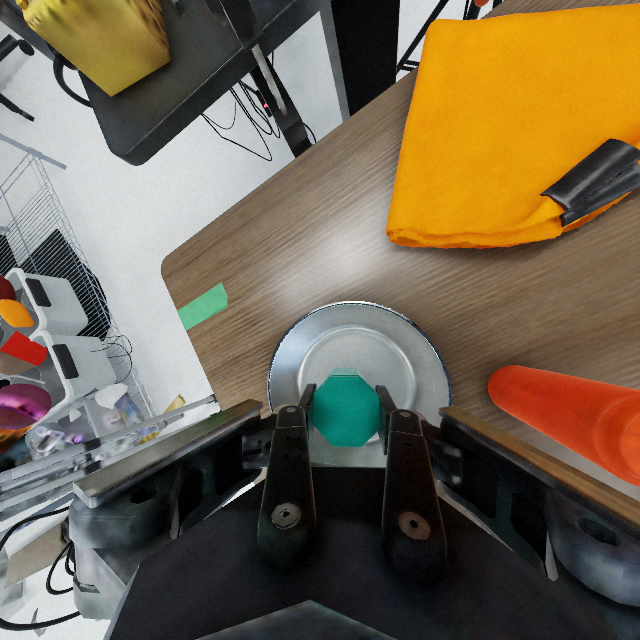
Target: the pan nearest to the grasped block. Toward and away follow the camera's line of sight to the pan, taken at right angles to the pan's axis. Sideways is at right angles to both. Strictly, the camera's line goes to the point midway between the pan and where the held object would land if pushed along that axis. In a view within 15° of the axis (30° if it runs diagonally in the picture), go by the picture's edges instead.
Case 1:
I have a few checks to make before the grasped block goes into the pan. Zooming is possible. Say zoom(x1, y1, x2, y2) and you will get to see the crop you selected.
zoom(170, 270, 470, 570)
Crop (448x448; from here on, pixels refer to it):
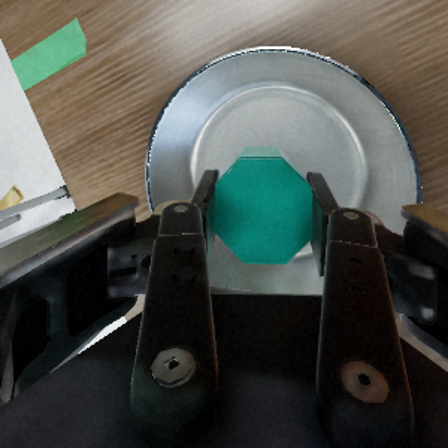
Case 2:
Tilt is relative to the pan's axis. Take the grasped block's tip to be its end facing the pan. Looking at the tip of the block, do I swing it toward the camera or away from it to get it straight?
Toward
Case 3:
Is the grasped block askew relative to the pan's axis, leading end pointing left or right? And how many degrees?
Left, 5 deg
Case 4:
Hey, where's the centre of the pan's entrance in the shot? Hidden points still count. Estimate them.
(269, 182)
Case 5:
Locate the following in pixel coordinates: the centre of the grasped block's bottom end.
(262, 186)
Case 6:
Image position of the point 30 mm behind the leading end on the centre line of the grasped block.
(262, 202)
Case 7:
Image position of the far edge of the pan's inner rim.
(221, 295)
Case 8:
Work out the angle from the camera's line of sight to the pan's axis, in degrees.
19 deg
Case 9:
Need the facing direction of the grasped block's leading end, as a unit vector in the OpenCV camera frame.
[0.10, 0.10, 0.99]
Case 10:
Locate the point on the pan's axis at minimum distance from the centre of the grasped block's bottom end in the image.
(267, 188)
